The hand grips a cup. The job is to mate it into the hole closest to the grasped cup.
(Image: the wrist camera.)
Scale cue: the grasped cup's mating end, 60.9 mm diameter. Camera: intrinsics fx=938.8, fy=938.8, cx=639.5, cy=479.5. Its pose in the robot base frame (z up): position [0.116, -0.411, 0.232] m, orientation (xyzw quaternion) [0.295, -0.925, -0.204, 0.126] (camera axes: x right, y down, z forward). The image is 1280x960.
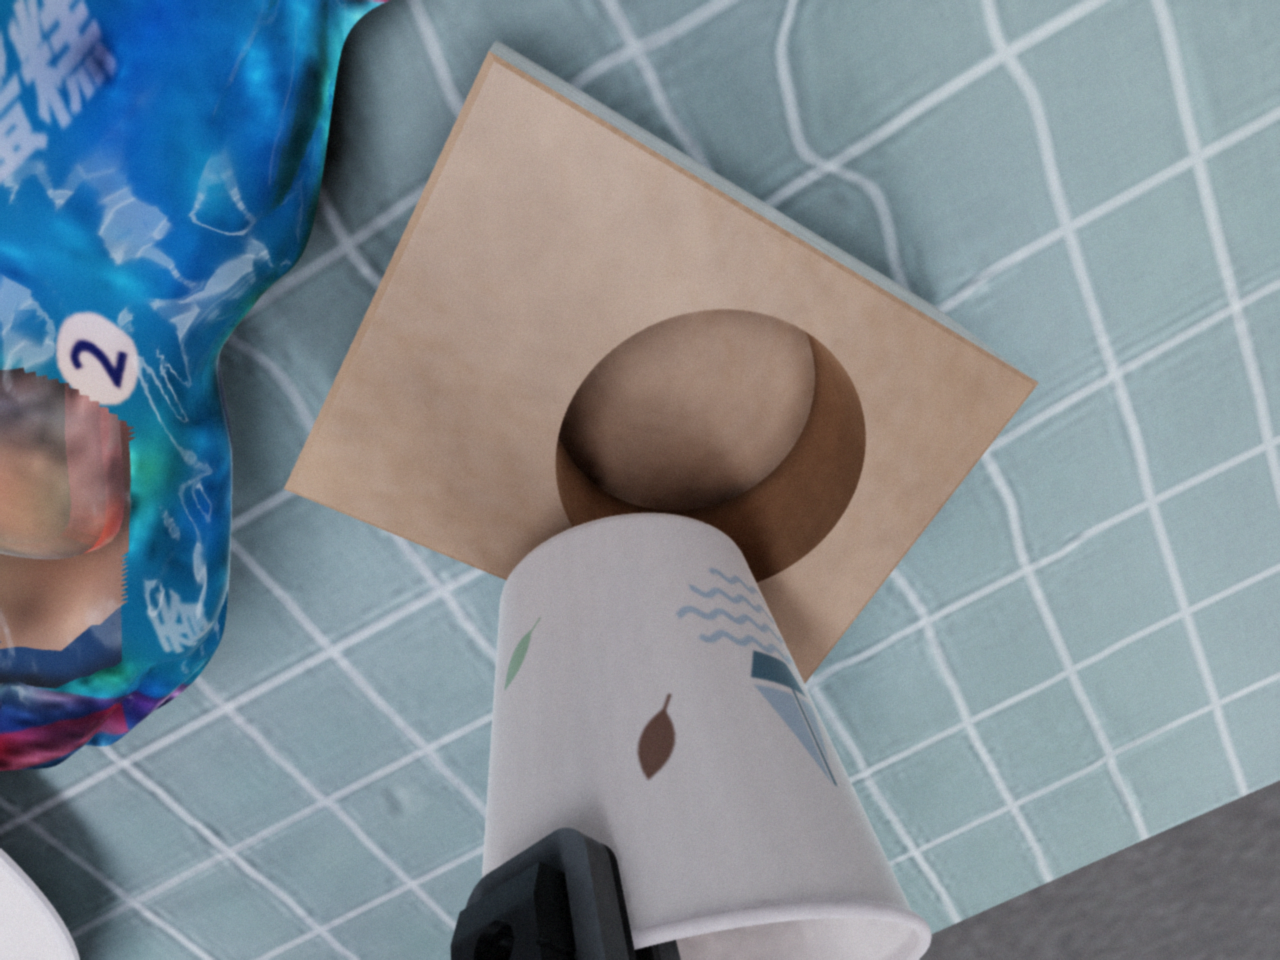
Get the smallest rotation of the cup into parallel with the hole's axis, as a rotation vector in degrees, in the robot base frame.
[15, 16, 0]
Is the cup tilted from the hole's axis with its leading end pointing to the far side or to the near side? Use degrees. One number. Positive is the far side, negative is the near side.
-22.1
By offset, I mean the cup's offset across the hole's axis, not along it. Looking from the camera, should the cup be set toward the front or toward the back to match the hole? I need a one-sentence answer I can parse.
It should be set toward the front.
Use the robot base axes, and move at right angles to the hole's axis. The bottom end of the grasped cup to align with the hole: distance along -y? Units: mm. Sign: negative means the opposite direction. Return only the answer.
29.9
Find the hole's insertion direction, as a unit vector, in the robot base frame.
[0.00, 0.00, -1.00]
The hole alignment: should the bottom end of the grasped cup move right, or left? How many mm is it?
Right, 25.1 mm
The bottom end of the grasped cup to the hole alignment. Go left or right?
Right
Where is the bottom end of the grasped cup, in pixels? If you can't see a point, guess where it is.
x=623, y=586
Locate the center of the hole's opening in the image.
x=712, y=461
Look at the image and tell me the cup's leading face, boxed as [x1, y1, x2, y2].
[500, 507, 742, 651]
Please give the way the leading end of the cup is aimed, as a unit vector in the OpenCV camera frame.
[-0.17, -0.75, 0.65]
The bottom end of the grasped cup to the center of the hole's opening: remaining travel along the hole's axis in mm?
11.5 mm
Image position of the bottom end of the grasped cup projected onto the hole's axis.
x=723, y=486
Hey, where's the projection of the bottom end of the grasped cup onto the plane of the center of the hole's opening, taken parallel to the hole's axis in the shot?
x=618, y=557
